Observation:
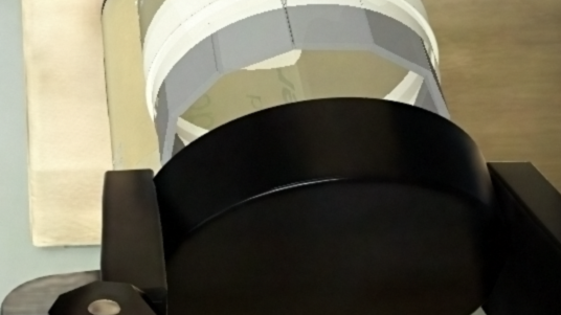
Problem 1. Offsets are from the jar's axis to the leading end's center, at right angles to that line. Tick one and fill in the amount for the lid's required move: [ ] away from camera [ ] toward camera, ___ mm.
Away from camera, 0.9 mm
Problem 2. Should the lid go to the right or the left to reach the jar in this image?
The right
